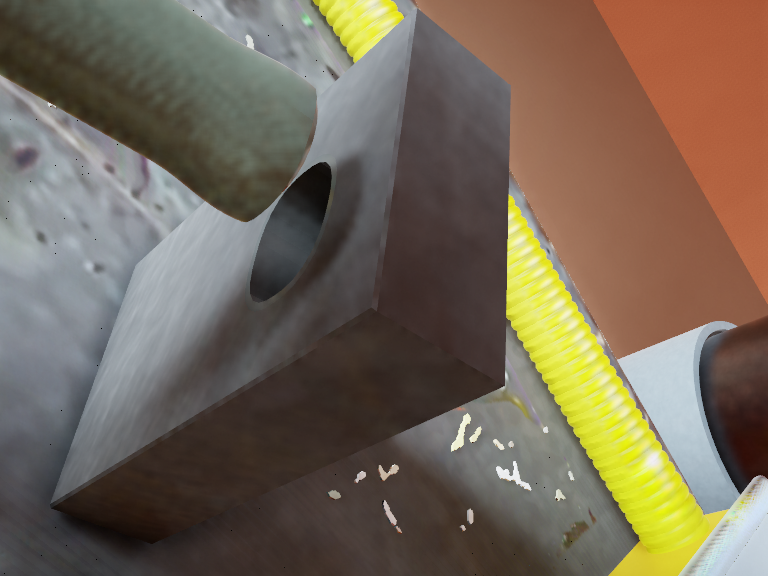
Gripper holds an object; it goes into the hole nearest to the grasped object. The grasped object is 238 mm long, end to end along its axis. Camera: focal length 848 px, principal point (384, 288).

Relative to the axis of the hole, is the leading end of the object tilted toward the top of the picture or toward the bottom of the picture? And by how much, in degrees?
Up, 0.5°
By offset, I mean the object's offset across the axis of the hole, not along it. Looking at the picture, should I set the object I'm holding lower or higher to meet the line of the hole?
lower
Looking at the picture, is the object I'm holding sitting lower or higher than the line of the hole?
higher
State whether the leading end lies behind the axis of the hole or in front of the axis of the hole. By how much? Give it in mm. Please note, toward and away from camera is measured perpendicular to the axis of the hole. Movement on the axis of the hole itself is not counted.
In front, 12.0 mm
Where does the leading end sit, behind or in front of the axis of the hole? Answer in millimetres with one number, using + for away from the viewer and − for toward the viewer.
-12.0
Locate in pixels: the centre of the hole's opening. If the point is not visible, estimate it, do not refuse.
(290, 230)
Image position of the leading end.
(284, 158)
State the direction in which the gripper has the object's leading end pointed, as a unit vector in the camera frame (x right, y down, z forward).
[0.76, 0.45, 0.47]
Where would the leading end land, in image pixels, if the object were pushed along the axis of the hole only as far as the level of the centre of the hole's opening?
(342, 195)
